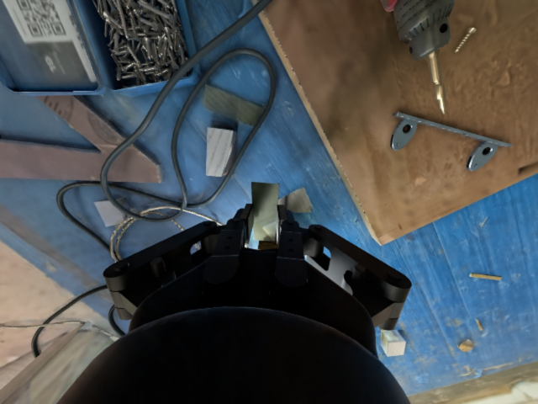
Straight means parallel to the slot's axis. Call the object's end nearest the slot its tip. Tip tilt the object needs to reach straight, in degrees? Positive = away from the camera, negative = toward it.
-12°
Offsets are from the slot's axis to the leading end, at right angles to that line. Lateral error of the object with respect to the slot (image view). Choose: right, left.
Left
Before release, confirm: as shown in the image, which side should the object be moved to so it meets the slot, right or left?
Right
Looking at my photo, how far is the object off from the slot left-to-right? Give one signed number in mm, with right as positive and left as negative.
-11.4 mm
